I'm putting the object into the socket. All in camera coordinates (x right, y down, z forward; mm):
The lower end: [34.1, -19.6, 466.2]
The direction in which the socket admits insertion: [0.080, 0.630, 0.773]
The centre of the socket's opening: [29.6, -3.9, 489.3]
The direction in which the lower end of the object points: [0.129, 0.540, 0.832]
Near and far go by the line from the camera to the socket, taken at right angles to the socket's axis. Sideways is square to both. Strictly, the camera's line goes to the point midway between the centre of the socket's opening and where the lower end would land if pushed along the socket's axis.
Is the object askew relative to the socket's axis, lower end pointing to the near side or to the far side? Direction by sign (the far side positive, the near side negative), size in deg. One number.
6

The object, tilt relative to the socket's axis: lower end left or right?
Right

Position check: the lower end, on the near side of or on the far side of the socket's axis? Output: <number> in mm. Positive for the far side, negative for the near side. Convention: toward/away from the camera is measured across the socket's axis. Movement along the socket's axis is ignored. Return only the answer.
-2.3

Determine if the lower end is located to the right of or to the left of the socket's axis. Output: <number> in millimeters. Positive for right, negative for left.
6.7
